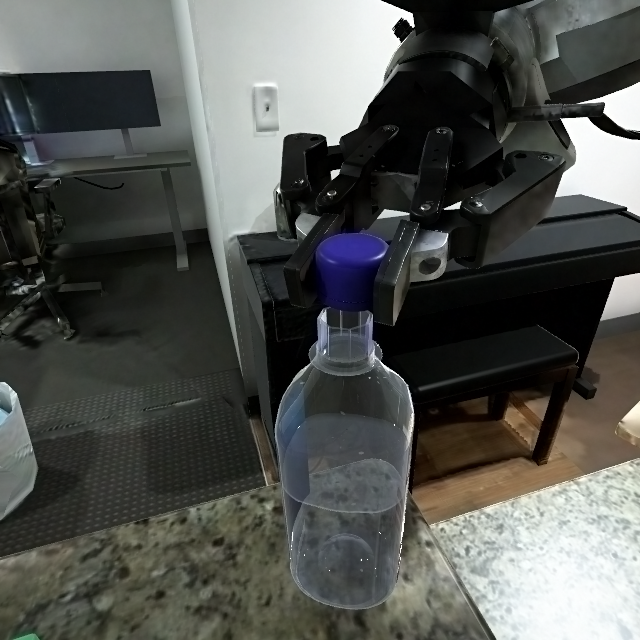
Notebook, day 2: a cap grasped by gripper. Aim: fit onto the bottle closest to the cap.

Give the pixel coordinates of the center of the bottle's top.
[345, 316]
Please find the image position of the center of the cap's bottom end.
[352, 292]
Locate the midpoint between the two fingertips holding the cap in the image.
[338, 298]
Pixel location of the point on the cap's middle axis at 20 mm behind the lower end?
[354, 246]
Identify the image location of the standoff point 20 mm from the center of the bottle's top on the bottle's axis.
[345, 272]
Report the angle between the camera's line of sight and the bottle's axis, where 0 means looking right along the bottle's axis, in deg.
61°
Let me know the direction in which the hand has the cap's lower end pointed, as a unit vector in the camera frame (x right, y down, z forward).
[0.02, 0.82, 0.58]
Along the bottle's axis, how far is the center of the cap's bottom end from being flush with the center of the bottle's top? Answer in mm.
12.7 mm
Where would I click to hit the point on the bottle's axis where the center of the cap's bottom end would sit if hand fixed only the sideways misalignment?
[345, 289]
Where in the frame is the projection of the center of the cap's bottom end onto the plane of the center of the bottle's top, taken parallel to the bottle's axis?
[352, 319]
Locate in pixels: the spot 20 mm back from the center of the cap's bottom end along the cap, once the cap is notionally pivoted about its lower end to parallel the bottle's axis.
[353, 244]
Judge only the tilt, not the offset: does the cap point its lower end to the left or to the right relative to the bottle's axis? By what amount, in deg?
Left, 1°
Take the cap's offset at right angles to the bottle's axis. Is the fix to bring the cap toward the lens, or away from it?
Away from the lens, 2.7 mm.
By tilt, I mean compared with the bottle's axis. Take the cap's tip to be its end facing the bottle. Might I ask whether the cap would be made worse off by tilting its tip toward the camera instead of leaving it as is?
No
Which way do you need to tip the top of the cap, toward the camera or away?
away
